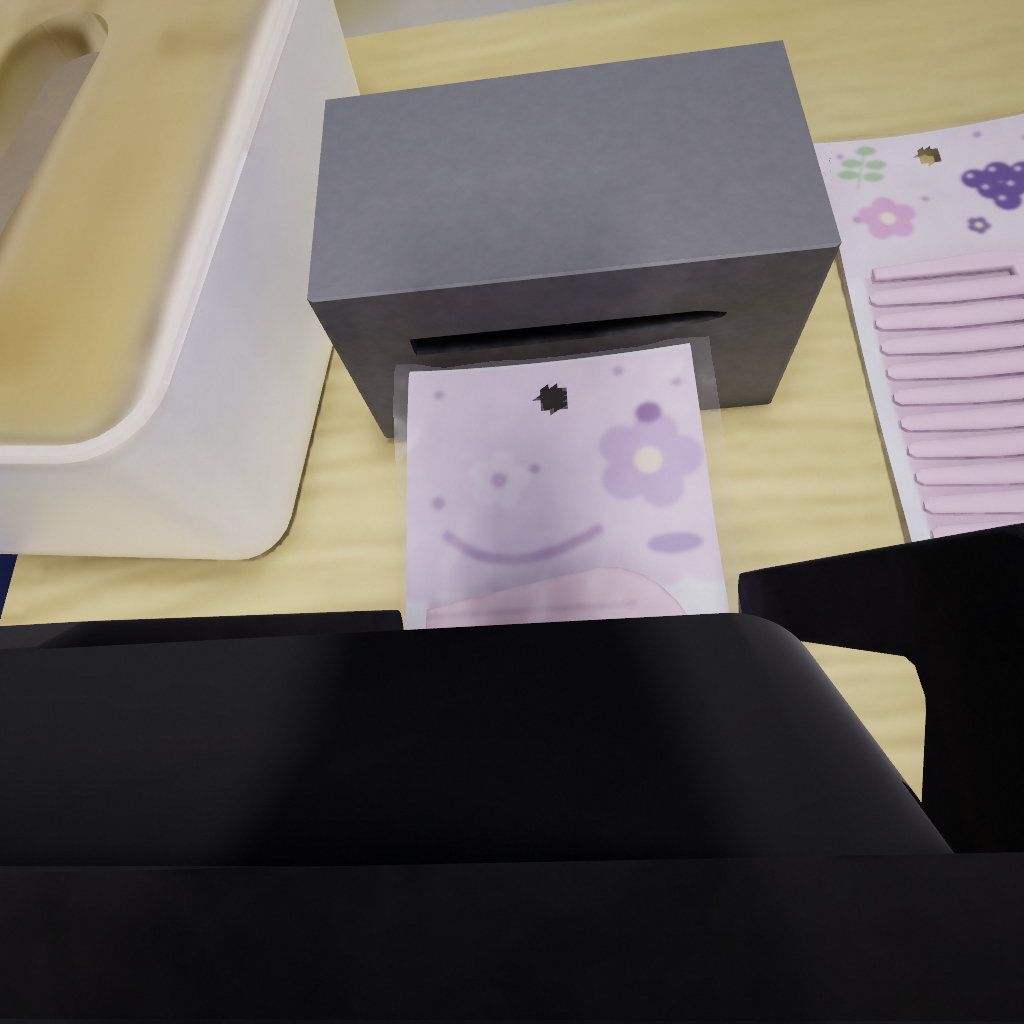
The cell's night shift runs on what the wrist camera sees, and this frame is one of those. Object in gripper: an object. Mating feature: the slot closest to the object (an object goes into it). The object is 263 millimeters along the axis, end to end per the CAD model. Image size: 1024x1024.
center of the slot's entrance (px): [566, 332]
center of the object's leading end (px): [549, 352]
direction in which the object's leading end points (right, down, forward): [-0.05, -0.93, 0.37]
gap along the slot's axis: 4.7 mm
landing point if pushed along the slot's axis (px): [548, 333]
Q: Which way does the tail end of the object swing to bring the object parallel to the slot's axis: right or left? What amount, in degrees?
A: 0 deg
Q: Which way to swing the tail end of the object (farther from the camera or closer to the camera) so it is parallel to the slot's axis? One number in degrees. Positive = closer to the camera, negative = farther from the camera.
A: 1
